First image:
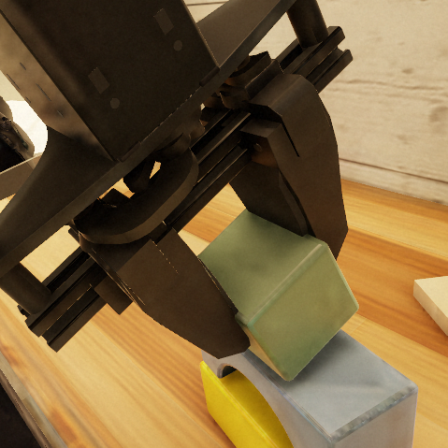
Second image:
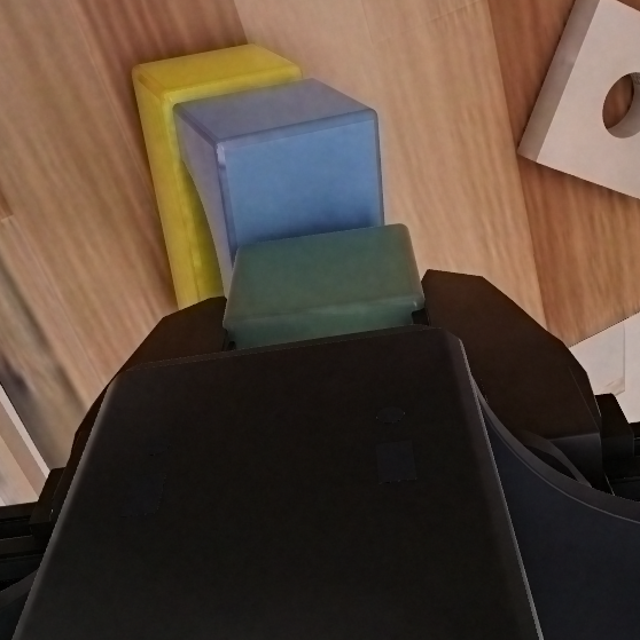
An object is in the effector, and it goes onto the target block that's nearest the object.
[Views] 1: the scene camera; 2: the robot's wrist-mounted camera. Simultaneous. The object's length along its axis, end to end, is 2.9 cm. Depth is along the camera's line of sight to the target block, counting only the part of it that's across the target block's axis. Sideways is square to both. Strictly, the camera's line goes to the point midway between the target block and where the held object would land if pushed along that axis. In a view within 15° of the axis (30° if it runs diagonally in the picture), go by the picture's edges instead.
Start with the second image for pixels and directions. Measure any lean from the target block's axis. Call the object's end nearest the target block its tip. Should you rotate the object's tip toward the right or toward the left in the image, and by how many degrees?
Toward the left, 18°

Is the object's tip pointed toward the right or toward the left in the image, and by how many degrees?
Toward the right, 18°

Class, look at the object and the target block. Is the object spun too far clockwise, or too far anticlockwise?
anticlockwise

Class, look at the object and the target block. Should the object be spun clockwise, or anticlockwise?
clockwise

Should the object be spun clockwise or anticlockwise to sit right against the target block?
clockwise
